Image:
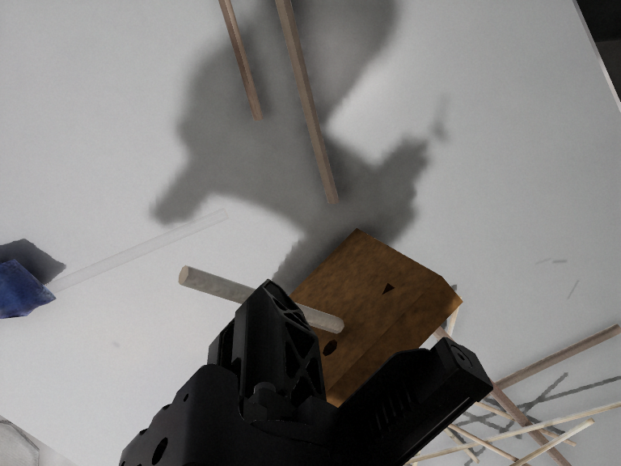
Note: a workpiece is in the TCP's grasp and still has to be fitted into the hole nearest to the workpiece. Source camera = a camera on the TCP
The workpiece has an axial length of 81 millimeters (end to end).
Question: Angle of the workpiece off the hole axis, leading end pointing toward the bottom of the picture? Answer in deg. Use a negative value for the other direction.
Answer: -18
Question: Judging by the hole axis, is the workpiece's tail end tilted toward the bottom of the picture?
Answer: Yes
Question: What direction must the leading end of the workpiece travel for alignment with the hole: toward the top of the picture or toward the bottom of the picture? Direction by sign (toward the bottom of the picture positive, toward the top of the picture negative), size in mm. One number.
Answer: 9.4
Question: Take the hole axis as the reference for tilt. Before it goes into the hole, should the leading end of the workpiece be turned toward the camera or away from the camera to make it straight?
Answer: toward
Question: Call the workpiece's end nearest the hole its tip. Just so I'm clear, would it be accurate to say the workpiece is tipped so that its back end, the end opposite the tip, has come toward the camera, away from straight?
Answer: Yes
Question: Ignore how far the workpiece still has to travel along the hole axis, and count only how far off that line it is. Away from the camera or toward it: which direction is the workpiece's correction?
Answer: Toward the camera.
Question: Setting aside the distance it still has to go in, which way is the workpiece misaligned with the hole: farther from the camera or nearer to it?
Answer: Farther
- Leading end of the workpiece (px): (338, 325)
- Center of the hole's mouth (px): (330, 347)
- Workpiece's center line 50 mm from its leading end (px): (252, 297)
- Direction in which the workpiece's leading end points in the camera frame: [0.69, 0.33, 0.65]
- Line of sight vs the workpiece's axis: 43°
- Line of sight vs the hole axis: 57°
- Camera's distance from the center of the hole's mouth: 23.5 cm
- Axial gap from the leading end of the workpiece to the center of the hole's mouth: 1.9 mm
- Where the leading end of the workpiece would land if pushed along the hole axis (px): (341, 328)
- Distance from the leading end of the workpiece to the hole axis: 10.2 mm
